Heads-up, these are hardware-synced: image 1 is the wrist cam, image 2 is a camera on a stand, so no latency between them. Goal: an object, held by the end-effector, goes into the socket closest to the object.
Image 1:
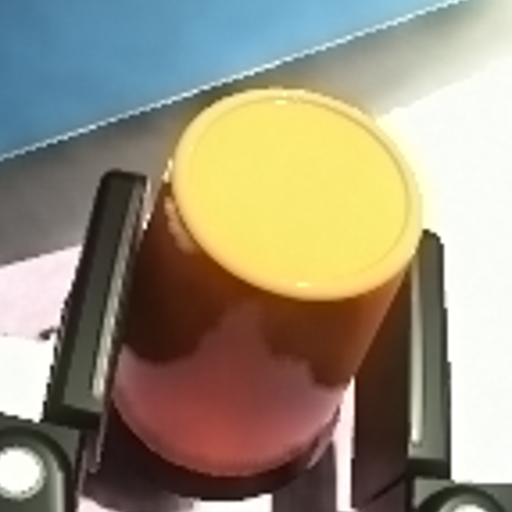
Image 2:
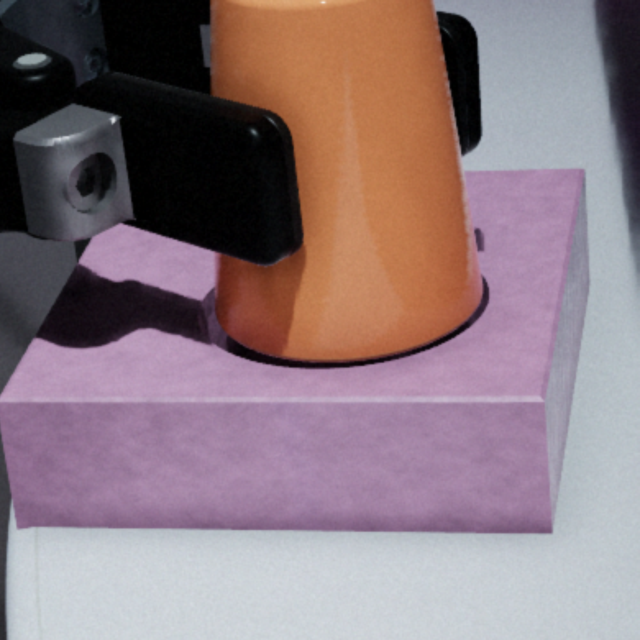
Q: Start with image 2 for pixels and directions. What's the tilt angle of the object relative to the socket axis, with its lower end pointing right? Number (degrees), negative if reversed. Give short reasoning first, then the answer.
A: Lower end at (348, 300)
30 mm back along its center line: (331, 116)
If it were straight, that would be at (331, 114)
The difference has a component of 0.0 px left
At about 6.9 px/mm, that's 0.0 / 6.9 = 0.0 mm
Its back end leans asin(0.0 / 30) = 0° that way
=> 0

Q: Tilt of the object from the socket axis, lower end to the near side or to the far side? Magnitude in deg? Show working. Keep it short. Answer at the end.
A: If it were straight, the object would be seen about 65° from end-on
It's seen about 63° from end-on
Its back end leans 65 - 63 = 2° to the near side, so its lower end points to the far side
=> 2 deg to the far side

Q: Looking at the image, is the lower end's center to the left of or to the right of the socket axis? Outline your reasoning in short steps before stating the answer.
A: Lower end at (348, 300), socket at (342, 302)
Gap along the axis ≈ 1.3 mm
Pushed straight in, it lands at (349, 307)
Its miss has a component of 6.1 px right
Scale that way ≈ 6.62 px/mm
Offset = 6.1 / 6.62 = 0.9 mm
=> right

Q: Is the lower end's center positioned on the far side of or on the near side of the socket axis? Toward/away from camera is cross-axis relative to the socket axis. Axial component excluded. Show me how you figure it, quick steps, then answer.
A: Image 2: lower end at (348, 300), socket at (342, 302)
Image 1: lower end at (224, 364), socket at (216, 377)
Let g be the gap along the axis, d the offset away from image 2's camera, and s the offset to the right in image 2
s ≈ 0.9 mm
In image 2 it looks 0.2 mm out along the axis: 0.9 g + 0.43 d = 0.2
In image 1 it looks 2.7 mm out along the axis: 0.39 g - 0.76 d + 0.52 s = 2.7
Solving: g = 1.3 mm, d = -2.3 mm
=> near side

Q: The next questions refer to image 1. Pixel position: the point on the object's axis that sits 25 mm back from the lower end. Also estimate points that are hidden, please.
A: (254, 296)

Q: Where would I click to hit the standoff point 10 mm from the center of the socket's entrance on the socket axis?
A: (225, 355)

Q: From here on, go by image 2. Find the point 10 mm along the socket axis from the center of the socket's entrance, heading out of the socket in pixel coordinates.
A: (336, 242)

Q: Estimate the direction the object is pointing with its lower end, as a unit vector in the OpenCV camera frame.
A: [0.13, 0.88, 0.45]

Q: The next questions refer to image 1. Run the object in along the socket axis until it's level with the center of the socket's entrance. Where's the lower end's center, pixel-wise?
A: (223, 367)

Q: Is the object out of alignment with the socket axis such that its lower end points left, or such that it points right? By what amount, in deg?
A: 1 deg left
